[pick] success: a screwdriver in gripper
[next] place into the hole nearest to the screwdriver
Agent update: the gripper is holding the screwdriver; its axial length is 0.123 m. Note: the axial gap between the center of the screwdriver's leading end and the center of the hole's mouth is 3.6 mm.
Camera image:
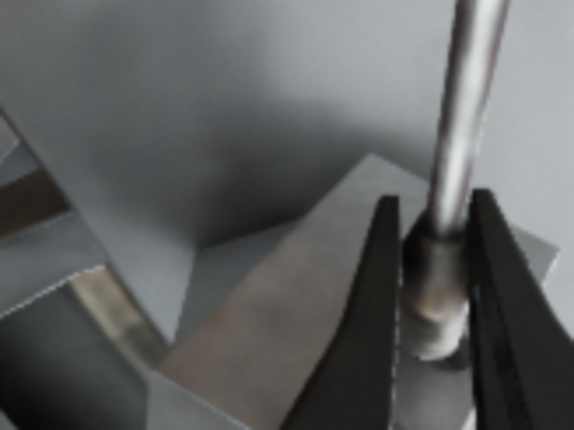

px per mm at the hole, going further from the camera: 3.7
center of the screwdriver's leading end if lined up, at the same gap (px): (443, 333)
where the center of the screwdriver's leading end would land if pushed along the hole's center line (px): (419, 340)
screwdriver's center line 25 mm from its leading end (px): (433, 280)
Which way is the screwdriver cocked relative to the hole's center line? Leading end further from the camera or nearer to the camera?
further
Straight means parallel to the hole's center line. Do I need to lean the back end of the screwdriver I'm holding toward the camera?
No.
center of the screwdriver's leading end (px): (423, 329)
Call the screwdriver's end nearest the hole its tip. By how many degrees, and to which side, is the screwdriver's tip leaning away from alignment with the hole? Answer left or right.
3 degrees, right
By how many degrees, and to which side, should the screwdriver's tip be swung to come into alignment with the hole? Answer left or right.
3 degrees, left
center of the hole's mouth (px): (438, 344)
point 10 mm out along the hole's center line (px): (450, 313)
